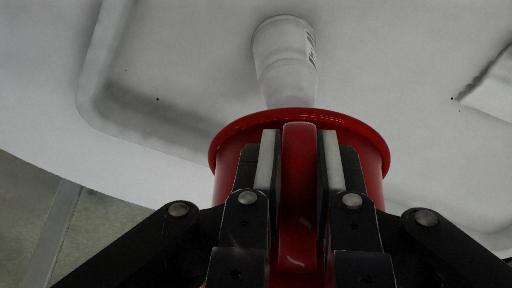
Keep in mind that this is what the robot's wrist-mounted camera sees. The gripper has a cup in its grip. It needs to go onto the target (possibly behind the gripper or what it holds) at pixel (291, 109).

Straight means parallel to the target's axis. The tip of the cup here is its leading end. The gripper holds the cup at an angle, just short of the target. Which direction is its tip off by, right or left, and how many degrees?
Right, 6 degrees
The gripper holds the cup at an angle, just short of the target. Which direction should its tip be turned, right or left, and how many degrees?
Left, 6 degrees
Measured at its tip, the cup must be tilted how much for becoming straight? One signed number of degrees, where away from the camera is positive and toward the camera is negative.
+11°
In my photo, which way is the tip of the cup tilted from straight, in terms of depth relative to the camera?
Toward the camera
